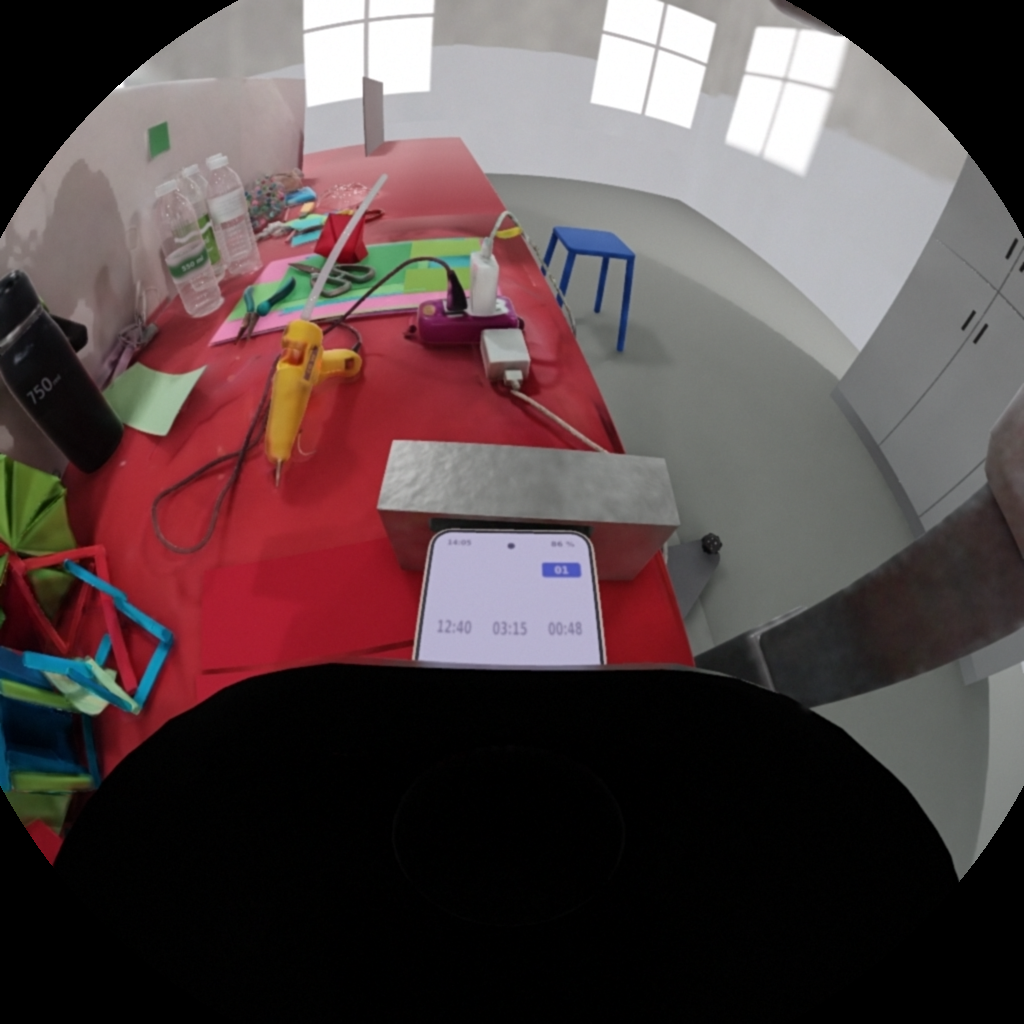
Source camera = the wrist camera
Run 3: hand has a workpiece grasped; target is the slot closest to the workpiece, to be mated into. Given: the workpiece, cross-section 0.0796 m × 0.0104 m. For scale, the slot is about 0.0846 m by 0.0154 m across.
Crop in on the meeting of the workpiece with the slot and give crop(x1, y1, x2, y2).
crop(280, 380, 630, 730)
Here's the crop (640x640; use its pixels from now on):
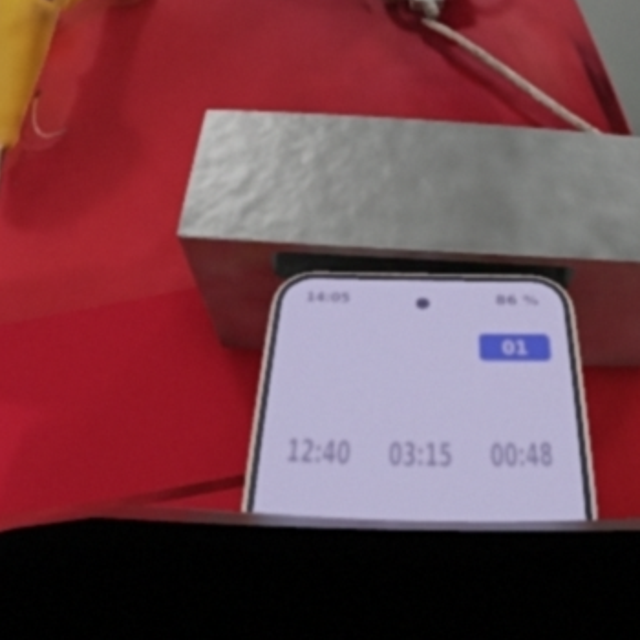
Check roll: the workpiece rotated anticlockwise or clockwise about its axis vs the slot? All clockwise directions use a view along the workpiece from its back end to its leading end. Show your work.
Across its leading end, its midline runs from [297, 279] to [548, 283]
Matched to the slot, that would run from [297, 274] to [546, 289]
So it's rolled about 4° anticlockwise
Answer: Anticlockwise
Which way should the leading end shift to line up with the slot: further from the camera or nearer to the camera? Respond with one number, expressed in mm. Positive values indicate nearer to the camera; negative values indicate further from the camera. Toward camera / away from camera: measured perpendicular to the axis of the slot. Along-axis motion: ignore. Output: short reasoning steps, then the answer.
Leading end at [423, 282], slot at [423, 273]
Gap along the axis ≈ 4.7 mm
Pushed straight in, it lands at [423, 267]
Its miss has a component of 5.9 px nearer to the camera
Scale that way ≈ 1.77 px/mm
Offset = 5.9 / 1.77 = 3.3 mm
Answer: -3.3
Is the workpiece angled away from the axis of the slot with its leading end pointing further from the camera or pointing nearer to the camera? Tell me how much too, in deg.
Further, 9°
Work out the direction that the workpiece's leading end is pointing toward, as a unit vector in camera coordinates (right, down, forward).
[0.01, -0.76, 0.64]
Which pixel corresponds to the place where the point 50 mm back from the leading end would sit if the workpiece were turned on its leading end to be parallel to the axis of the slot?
[419, 462]
